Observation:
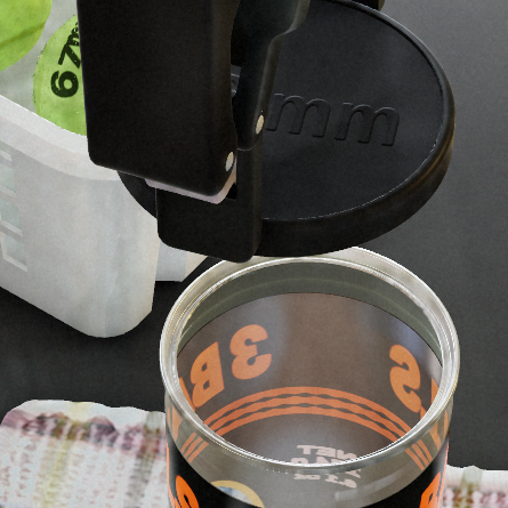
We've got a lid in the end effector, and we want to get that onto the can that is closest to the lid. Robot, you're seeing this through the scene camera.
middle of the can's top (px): (310, 349)
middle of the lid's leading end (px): (281, 132)
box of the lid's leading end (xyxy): [108, 16, 453, 258]
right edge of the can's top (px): (461, 354)
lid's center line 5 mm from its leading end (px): (281, 116)
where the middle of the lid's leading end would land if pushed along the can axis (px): (276, 336)
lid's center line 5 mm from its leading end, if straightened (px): (281, 116)
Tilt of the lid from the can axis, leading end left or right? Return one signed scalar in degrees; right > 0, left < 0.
0
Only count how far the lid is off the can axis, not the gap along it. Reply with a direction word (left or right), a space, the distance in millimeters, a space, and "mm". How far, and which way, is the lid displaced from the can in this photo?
left 8.4 mm
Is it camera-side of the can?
No.
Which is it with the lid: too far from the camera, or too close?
Too far from the camera, 4.1 mm.
